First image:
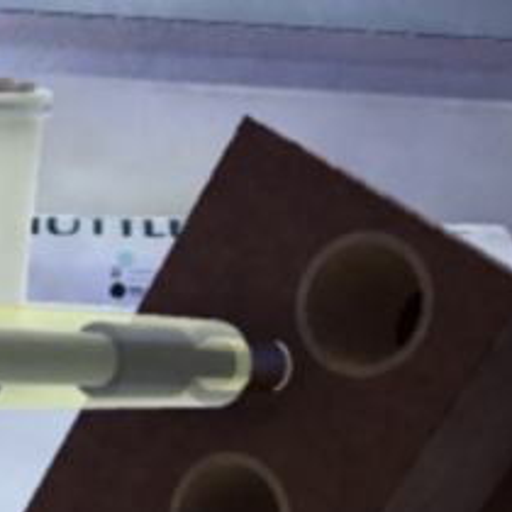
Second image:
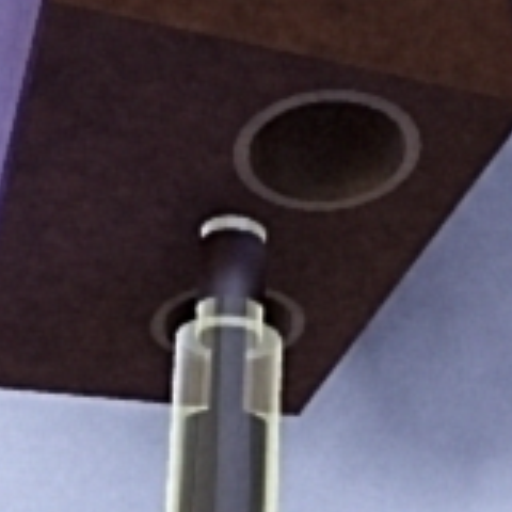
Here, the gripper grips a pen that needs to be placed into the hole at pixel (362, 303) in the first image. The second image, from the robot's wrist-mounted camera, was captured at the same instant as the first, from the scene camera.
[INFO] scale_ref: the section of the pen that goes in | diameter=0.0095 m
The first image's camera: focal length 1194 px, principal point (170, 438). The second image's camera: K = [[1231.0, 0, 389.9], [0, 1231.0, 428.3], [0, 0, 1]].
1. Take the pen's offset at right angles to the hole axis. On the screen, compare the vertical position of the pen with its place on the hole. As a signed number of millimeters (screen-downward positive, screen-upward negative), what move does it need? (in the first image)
-10 mm
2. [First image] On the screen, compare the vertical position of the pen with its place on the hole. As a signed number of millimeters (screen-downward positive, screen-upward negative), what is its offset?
+10 mm
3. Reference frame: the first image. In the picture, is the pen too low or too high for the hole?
It's too low in the picture.
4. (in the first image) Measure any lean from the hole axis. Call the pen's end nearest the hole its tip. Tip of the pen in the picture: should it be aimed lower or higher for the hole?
lower
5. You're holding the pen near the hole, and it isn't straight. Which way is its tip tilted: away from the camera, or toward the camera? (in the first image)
toward
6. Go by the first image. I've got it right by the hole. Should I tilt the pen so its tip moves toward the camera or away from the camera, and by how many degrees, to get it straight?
Tip away from the camera, 5°
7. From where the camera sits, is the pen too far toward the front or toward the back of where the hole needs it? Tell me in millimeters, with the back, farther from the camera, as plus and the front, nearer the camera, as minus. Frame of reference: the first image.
+9 mm
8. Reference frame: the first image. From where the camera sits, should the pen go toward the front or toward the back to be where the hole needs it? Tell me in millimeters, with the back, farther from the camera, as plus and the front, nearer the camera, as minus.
-9 mm
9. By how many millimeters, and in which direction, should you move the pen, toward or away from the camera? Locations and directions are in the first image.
9 mm toward the camera
